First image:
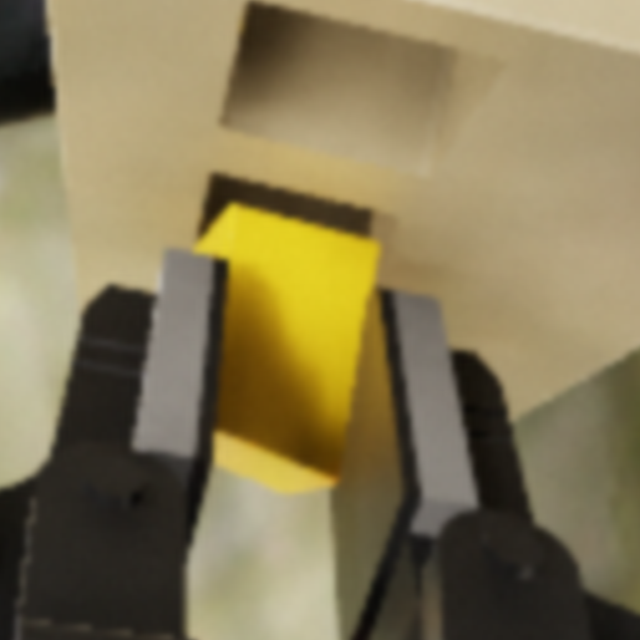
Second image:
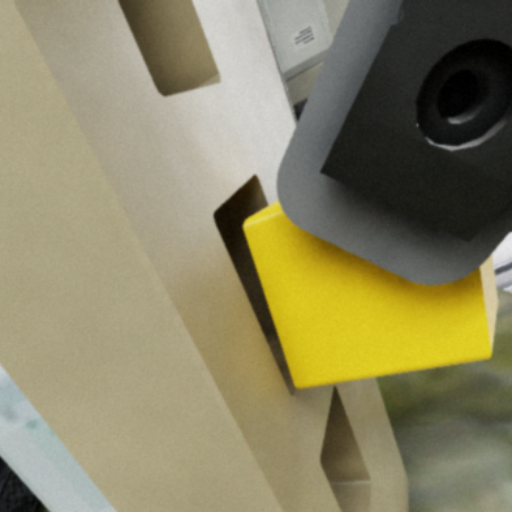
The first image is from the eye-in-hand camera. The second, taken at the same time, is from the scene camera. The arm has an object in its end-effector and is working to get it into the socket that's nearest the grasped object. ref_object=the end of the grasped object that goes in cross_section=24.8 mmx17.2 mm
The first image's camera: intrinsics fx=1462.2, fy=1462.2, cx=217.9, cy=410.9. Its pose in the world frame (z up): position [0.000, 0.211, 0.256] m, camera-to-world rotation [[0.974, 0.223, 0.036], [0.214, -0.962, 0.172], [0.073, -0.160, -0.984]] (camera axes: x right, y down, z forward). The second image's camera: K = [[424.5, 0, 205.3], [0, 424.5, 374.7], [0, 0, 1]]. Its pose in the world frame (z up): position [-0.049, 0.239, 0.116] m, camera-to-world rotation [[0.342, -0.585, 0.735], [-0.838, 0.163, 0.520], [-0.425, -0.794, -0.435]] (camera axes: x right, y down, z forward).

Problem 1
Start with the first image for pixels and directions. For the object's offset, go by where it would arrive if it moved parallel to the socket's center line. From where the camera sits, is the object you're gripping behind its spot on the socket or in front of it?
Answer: Behind

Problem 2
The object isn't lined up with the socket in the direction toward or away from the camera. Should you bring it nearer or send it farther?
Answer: Nearer

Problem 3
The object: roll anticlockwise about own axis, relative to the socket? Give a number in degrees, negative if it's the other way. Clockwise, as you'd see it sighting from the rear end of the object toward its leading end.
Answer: -8

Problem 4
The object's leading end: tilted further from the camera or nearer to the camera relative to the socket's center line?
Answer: Nearer

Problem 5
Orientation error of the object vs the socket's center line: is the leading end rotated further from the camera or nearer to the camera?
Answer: Nearer

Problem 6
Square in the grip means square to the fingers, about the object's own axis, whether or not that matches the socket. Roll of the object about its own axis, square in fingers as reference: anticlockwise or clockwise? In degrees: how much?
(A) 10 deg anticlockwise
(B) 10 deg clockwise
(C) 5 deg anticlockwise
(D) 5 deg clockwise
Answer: D

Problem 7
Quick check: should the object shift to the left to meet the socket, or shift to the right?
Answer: It should shift to the right.

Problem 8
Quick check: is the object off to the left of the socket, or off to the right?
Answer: It's off to the left.
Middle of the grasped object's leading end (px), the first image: x=281, y=246
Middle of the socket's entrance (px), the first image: x=290, y=232
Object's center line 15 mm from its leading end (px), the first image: x=256, y=371
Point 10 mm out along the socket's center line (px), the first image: x=272, y=315
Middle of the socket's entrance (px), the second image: x=274, y=283
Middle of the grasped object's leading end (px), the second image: x=285, y=292
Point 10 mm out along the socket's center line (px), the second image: x=340, y=263
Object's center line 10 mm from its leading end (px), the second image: x=354, y=274
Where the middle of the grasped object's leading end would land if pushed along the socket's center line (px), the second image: x=277, y=295
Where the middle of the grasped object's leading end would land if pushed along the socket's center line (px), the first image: x=284, y=235

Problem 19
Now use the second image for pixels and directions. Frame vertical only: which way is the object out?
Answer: Toward the bottom

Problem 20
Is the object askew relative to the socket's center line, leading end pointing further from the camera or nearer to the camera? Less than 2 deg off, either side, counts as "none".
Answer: none

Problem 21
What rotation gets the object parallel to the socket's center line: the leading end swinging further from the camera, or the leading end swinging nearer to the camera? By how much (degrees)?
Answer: 1 deg further
